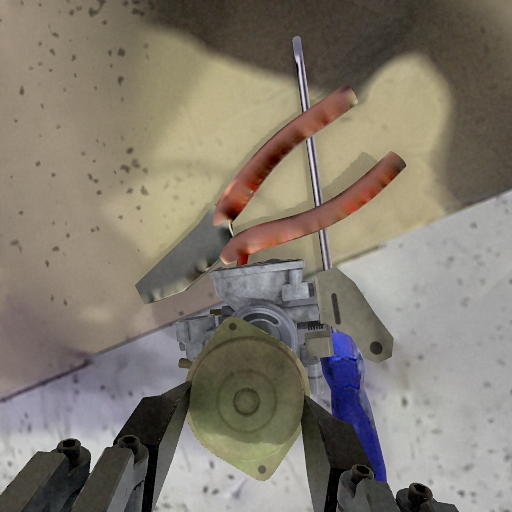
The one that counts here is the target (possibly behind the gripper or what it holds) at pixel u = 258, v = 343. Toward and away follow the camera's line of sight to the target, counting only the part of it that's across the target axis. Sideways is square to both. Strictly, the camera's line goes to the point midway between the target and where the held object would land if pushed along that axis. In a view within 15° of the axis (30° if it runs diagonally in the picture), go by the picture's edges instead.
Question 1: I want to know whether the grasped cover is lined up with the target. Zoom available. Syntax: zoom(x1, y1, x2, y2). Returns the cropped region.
zoom(120, 250, 360, 490)
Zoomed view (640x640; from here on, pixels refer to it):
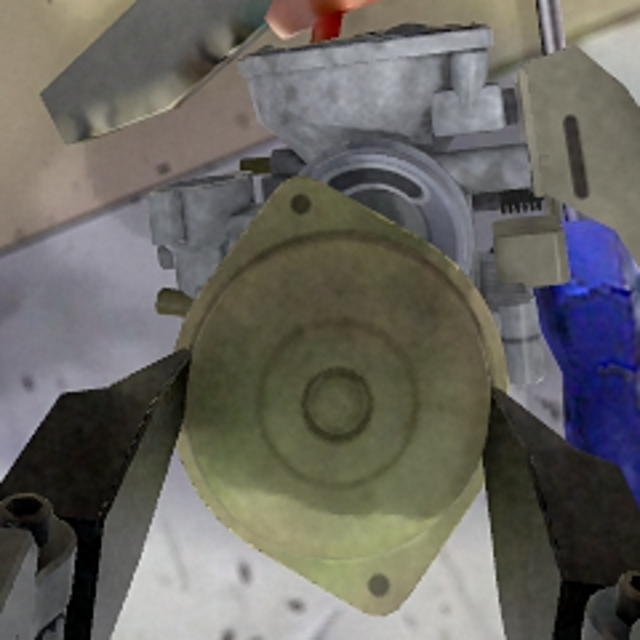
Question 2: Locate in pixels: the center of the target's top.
(369, 248)
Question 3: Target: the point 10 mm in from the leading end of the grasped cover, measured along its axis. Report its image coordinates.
(337, 401)
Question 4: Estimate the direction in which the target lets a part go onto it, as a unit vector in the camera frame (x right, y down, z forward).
[0.11, 0.02, 0.99]
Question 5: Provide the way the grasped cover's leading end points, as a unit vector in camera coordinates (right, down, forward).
[-0.01, 0.16, 0.99]
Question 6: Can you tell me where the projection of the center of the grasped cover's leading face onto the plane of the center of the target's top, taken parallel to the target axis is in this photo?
(356, 343)
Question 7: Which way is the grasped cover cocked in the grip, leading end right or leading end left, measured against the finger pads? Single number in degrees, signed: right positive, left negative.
1
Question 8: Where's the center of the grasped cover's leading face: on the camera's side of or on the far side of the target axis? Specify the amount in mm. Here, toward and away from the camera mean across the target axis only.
far side, 16.3 mm
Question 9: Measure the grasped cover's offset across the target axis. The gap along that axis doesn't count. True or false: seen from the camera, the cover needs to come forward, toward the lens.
True
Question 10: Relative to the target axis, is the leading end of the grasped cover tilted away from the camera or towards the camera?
away
